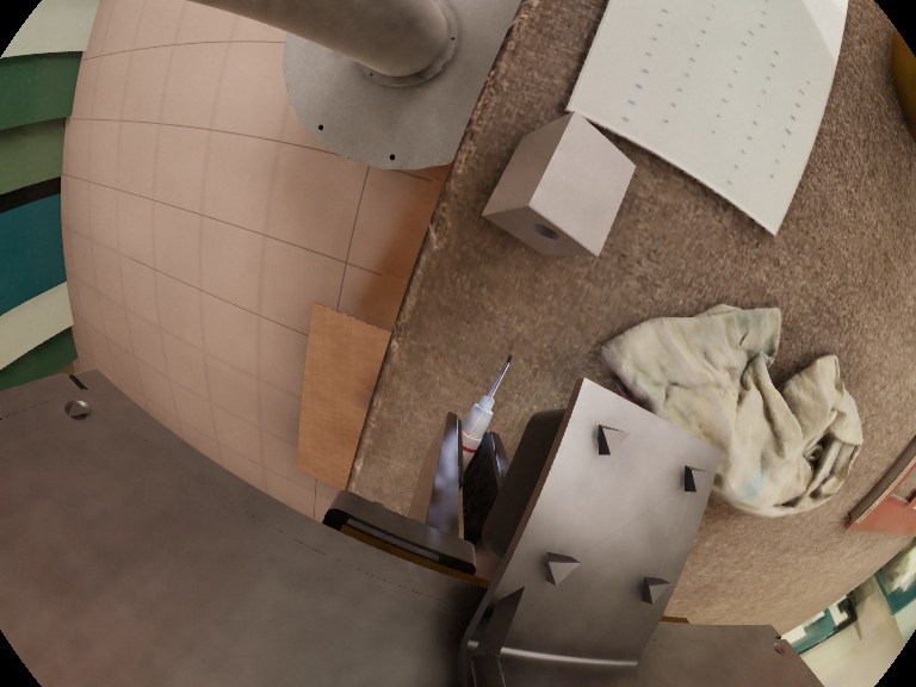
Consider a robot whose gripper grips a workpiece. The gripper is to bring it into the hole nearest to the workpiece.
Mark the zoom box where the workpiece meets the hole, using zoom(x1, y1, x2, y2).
zoom(410, 180, 710, 480)
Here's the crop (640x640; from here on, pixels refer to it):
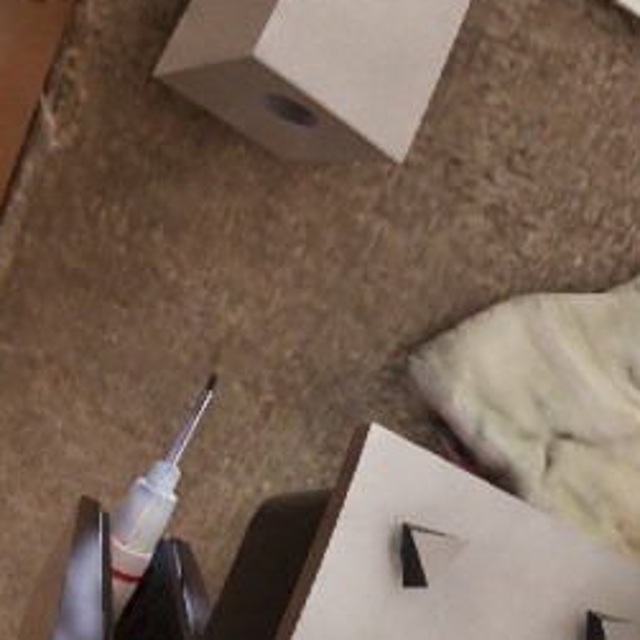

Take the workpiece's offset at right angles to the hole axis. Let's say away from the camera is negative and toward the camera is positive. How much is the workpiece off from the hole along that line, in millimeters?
-6 mm

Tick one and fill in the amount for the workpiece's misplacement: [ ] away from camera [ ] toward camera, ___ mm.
Away from camera, 6 mm

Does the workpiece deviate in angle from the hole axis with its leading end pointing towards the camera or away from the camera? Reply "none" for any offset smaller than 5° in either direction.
none

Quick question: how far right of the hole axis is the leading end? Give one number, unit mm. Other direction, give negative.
+9

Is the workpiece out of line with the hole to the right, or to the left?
right
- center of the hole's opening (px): (287, 109)
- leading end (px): (216, 374)
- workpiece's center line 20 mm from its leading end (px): (167, 469)
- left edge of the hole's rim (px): (256, 95)
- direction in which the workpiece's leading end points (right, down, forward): [0.45, -0.89, -0.06]
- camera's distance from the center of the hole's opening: 14.8 cm
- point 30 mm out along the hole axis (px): (217, 254)
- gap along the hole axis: 49 mm
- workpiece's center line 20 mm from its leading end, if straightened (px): (167, 469)
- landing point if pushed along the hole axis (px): (329, 140)
